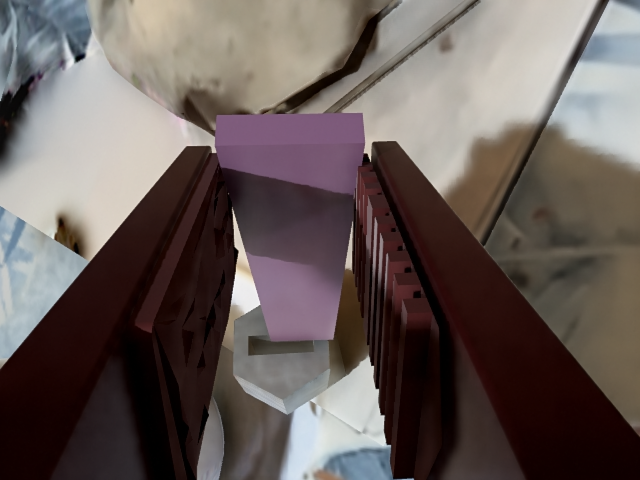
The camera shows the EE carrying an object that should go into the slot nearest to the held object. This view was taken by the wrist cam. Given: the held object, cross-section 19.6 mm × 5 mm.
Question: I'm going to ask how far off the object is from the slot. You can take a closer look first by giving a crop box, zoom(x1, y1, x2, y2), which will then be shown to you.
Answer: zoom(210, 230, 400, 420)
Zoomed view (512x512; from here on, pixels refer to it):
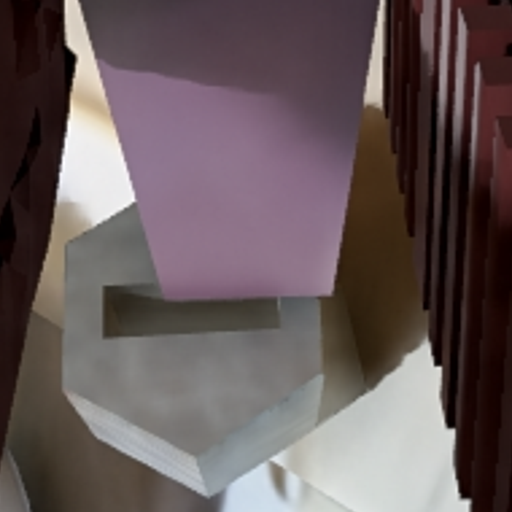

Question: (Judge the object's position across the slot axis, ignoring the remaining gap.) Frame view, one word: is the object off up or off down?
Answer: up

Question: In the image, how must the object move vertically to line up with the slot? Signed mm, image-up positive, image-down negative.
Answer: -2.9 mm

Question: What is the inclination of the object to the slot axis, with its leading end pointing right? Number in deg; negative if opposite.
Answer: -0.1

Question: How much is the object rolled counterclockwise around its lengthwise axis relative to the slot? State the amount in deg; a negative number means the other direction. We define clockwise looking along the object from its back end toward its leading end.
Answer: -1.5
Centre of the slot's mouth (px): (191, 307)
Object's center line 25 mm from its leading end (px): (244, 211)
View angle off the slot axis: 14.6 deg
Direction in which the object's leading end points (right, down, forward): [-0.02, 0.43, 0.90]
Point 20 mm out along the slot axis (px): (181, 259)

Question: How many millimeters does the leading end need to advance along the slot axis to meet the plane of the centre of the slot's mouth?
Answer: Can't tell exactly when looking along the axis: probably 0 to 12 mm. A side view would help.
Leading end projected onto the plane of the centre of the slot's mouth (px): (248, 283)
